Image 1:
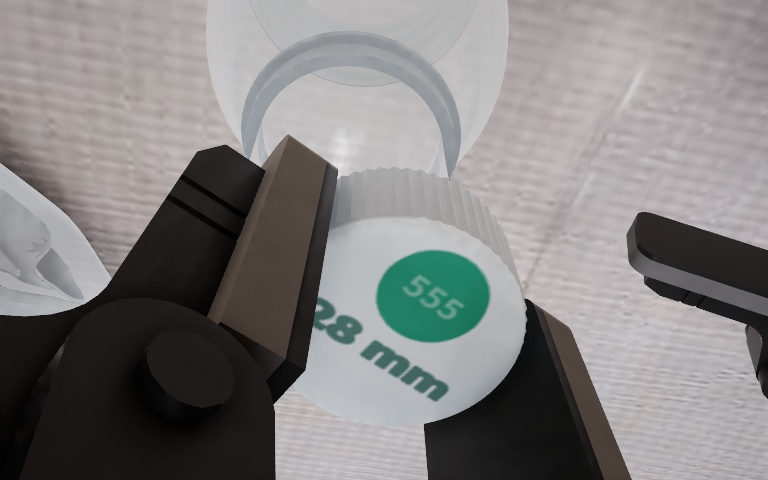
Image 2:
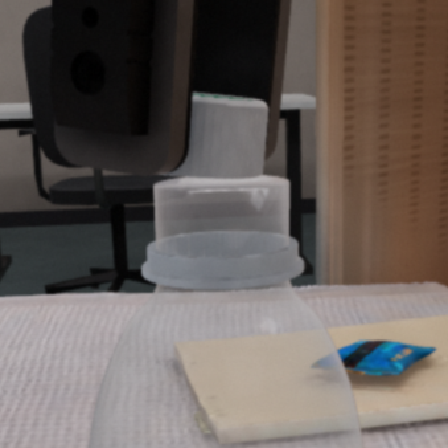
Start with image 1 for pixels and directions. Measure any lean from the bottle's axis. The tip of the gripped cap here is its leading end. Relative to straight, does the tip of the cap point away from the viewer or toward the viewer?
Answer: away

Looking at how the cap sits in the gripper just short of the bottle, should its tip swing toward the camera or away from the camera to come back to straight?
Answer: Its tip should swing 7° toward the camera.

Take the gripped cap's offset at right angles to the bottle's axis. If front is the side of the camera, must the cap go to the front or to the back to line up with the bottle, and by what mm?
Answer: To the front, 8.7 mm.

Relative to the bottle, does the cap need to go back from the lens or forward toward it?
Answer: Forward toward the lens, 8.7 mm.

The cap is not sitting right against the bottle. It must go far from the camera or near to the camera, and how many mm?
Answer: Near to the camera, by 8.7 mm.

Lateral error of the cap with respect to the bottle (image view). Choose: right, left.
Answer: Right

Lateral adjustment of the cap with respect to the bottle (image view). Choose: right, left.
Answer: Left
